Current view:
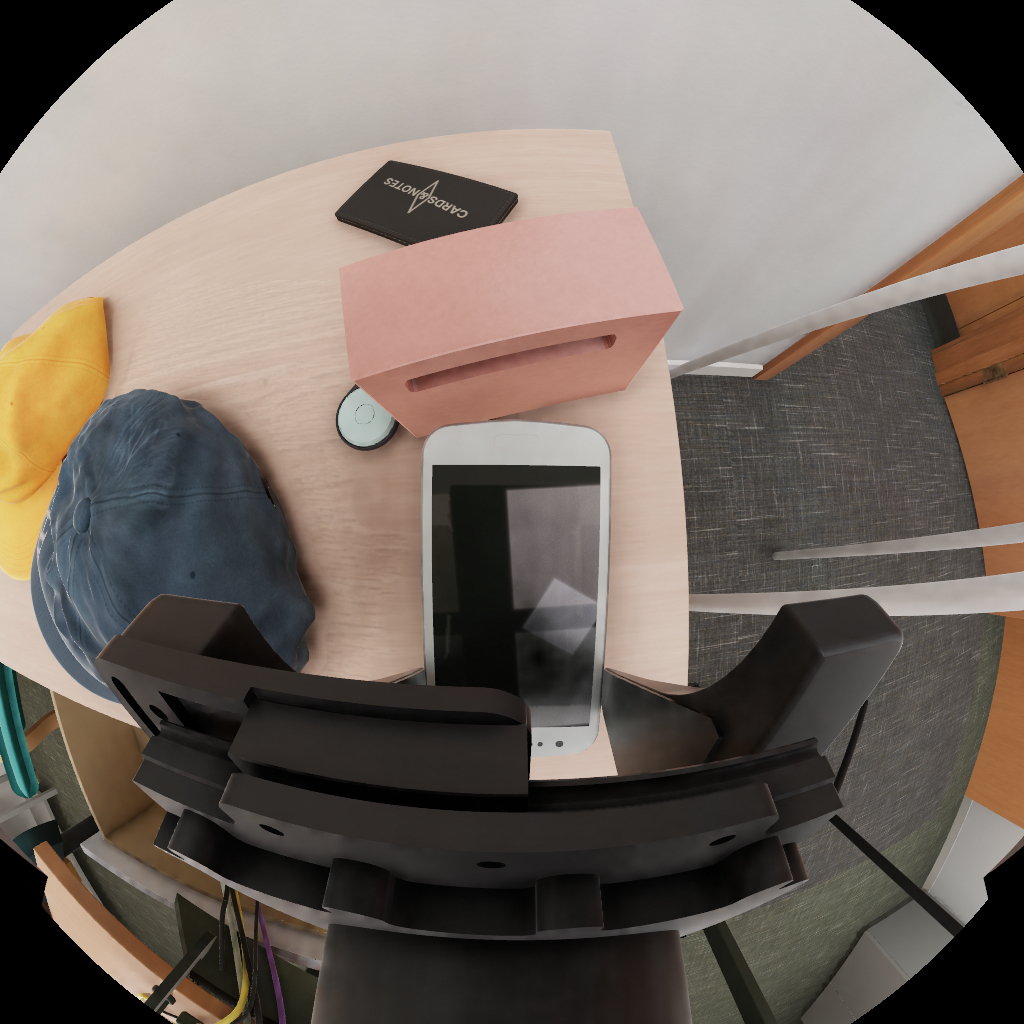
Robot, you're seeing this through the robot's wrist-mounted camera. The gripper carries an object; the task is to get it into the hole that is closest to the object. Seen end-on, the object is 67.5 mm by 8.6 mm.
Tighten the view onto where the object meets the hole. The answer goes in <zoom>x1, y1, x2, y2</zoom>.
<zoom>240, 150, 830, 740</zoom>
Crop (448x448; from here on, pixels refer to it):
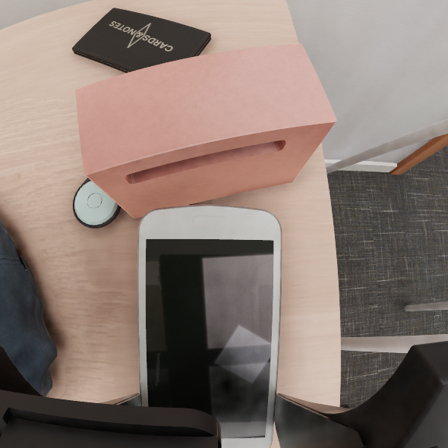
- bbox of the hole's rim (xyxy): [125, 140, 285, 182]
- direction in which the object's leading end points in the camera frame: [0.01, -1.00, -0.03]
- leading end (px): (210, 204)
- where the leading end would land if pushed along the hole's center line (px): (202, 175)
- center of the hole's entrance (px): (206, 160)
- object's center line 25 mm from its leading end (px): (209, 257)
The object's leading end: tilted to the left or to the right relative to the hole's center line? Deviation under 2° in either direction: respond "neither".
right
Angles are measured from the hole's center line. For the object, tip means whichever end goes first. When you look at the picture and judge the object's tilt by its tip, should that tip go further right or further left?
The tip should go further left.
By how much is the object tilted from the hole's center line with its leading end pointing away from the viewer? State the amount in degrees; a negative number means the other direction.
-3
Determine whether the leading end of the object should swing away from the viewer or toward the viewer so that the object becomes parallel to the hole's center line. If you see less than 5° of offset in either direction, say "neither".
neither
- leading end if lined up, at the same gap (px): (215, 192)
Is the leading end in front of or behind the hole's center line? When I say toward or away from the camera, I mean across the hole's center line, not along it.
behind
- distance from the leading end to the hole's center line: 17 mm
